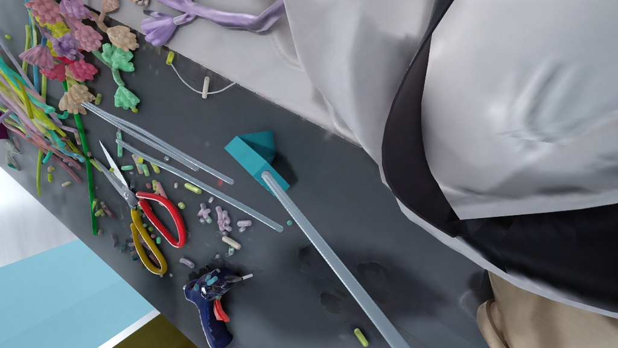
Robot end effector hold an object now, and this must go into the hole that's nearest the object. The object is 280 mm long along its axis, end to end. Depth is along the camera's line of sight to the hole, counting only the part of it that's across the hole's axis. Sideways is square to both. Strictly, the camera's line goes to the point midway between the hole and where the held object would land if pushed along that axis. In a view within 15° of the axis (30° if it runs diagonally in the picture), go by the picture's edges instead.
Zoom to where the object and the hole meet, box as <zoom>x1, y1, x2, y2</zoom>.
<zoom>220, 130, 320, 230</zoom>
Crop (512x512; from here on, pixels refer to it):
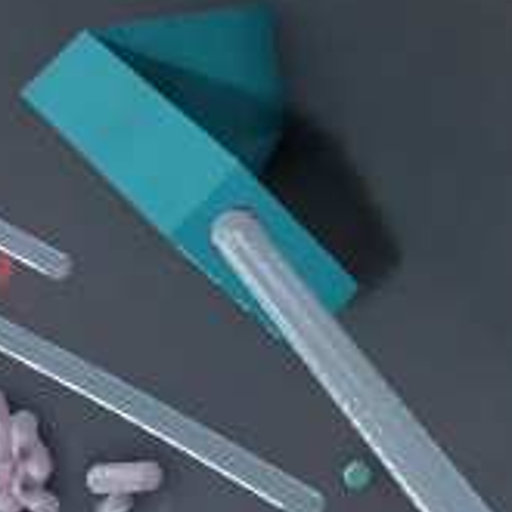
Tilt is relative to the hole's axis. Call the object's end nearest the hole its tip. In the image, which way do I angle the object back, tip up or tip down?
Tip down
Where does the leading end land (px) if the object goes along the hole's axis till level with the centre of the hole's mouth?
(223, 218)
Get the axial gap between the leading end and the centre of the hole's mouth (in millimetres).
0.7 mm
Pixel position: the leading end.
(226, 220)
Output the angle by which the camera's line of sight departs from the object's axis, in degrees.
46°
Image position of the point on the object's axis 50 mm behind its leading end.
(401, 441)
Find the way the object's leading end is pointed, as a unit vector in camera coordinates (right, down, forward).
[-0.55, -0.57, 0.62]
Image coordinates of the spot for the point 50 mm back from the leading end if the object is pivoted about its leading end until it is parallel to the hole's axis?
(423, 401)
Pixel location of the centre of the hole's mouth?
(235, 230)
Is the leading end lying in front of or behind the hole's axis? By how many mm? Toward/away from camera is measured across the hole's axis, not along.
In front, 3.3 mm
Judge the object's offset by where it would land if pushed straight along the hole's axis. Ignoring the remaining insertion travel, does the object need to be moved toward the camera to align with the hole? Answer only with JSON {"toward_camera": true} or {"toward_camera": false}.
{"toward_camera": false}
